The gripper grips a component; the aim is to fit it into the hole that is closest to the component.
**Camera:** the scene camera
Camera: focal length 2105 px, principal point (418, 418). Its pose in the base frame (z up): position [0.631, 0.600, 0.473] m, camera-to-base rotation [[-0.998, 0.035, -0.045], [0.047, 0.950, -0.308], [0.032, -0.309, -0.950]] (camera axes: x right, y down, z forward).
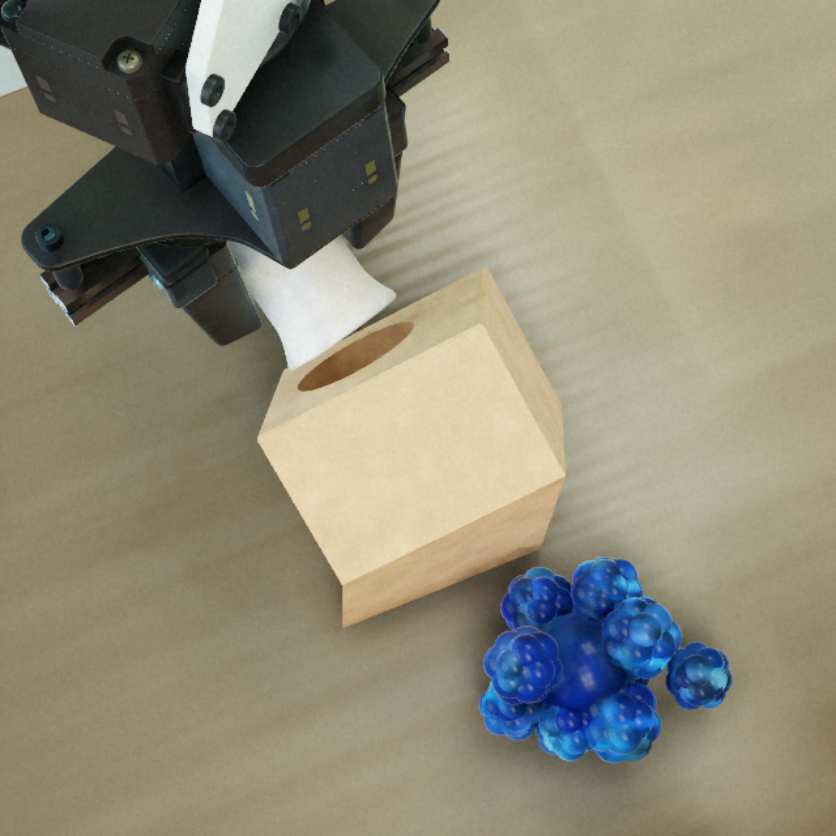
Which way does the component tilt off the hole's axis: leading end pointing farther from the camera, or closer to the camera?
Closer
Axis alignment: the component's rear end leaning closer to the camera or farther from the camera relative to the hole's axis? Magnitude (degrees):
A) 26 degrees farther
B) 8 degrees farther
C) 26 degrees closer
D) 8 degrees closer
B
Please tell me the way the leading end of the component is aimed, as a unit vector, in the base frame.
[-0.55, 0.77, -0.33]
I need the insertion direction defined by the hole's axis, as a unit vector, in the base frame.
[-0.46, 0.75, -0.48]
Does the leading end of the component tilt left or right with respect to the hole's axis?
Right
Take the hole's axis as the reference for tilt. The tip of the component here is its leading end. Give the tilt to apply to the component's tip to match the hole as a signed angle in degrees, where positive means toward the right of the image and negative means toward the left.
-6°
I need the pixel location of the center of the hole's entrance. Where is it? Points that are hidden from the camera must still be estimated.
(355, 356)
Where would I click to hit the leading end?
(344, 333)
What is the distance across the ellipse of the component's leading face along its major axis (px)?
129 px
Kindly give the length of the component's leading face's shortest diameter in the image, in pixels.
7 px
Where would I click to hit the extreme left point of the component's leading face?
(291, 371)
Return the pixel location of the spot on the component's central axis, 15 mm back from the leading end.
(305, 279)
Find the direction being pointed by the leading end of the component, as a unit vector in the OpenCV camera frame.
[0.58, 0.81, 0.10]
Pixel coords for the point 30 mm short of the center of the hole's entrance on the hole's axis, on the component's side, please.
(290, 241)
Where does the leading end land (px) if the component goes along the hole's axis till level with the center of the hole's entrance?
(355, 354)
